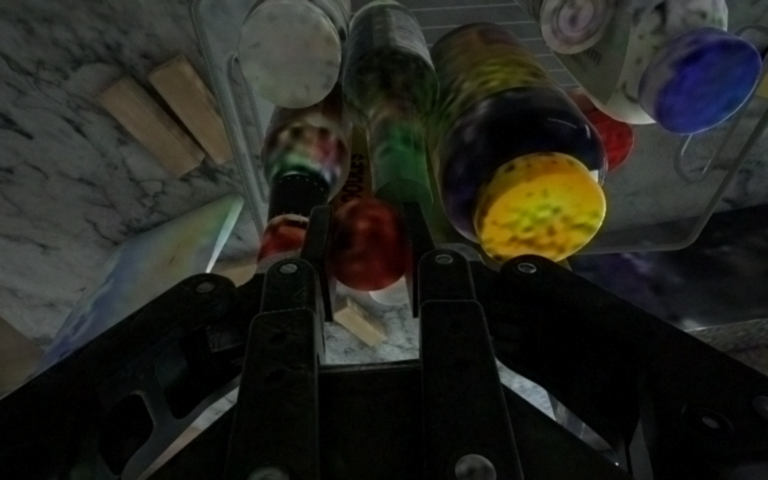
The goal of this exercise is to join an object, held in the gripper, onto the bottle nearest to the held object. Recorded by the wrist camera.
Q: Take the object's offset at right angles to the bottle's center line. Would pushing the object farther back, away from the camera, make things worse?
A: Yes
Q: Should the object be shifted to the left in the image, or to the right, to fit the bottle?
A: It should be shifted to the right.
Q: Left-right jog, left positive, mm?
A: -12.9 mm
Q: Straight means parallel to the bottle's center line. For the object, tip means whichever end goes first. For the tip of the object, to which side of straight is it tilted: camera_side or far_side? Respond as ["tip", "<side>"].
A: ["tip", "far_side"]
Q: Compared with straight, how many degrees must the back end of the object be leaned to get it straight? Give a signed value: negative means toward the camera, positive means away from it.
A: +5°
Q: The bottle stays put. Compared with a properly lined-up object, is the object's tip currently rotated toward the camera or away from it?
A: The tip is rotated 5° away from the camera.
